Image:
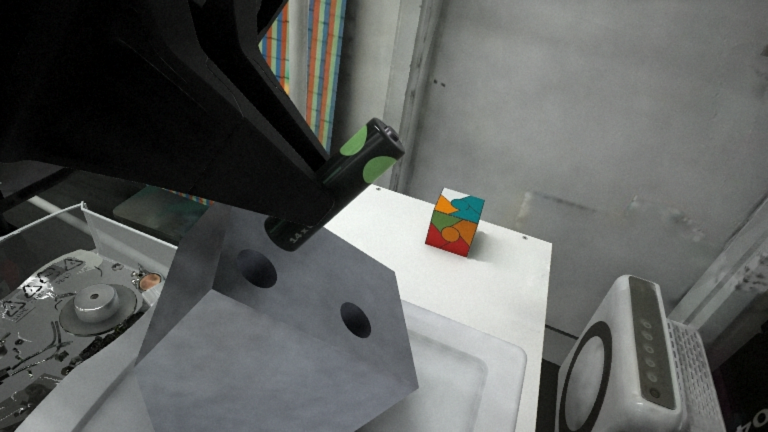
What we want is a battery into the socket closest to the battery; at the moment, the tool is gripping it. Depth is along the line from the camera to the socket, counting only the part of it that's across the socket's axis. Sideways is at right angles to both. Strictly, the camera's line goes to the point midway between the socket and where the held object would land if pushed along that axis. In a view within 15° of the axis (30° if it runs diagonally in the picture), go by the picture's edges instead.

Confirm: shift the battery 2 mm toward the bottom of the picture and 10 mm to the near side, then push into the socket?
Not yet. Swing the battery's tail end 2° toward the top of the picture and 2° to the near side, pivoting on its leading end. Then make that move, and slide it straight in.
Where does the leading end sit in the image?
[280, 235]
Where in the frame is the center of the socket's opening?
[257, 268]
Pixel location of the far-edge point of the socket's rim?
[267, 258]
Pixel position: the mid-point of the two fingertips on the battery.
[330, 206]
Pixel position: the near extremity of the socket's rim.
[246, 279]
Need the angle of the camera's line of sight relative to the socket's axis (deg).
53°
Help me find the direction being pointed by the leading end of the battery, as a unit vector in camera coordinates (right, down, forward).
[-0.73, 0.61, 0.32]
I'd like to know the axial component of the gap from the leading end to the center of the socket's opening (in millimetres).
8 mm
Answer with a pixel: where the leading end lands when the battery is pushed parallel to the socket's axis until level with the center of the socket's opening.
[264, 250]
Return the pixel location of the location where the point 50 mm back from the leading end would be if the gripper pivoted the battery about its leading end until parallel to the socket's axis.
[386, 129]
